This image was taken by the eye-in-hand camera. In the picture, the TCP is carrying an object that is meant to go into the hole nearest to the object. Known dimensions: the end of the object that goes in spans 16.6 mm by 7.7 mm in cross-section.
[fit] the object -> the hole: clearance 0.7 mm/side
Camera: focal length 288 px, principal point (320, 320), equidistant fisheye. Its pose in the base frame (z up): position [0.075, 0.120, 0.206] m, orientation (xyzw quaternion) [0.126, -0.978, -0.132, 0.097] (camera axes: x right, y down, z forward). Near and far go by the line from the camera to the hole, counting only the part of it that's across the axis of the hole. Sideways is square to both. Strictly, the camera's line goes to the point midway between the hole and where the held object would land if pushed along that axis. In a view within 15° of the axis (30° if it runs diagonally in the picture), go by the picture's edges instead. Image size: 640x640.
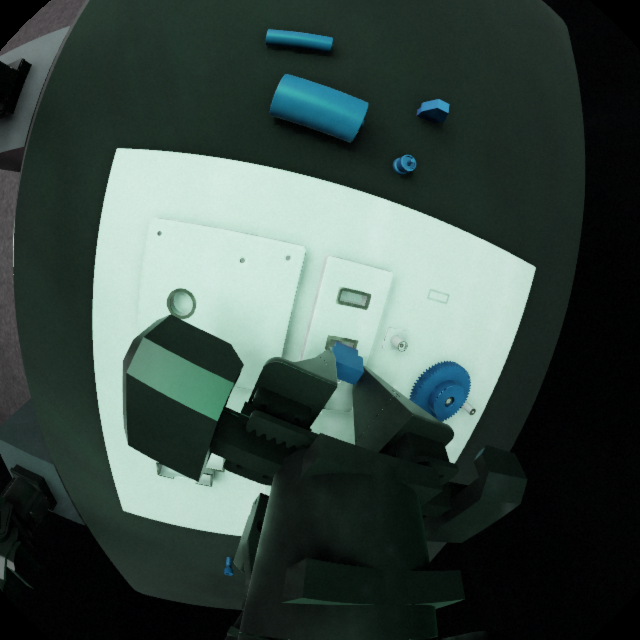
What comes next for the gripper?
Swing the object's rear end 17° right, pivoting on its leading end. Twist it 6° counterclockwise, as seen from its rear end. Move the object 2 mm left and 3 mm away from the camera. Then slide it straight in.
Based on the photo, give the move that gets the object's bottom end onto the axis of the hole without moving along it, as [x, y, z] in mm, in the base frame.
[-0.7, 2.9, 0.0]
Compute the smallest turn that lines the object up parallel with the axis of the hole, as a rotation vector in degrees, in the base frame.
[13, -11, 0]
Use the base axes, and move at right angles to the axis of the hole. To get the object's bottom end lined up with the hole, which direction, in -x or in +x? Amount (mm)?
-x, 1 mm
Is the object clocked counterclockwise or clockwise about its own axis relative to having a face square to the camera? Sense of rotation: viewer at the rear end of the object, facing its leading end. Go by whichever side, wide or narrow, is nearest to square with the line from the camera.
Clockwise
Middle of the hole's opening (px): (340, 347)
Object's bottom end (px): (344, 349)
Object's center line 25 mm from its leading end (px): (344, 371)
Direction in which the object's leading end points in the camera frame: [0.09, -0.44, 0.89]
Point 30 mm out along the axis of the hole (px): (351, 364)
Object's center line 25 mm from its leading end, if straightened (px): (354, 365)
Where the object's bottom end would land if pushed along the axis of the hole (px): (340, 343)
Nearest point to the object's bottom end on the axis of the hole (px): (344, 353)
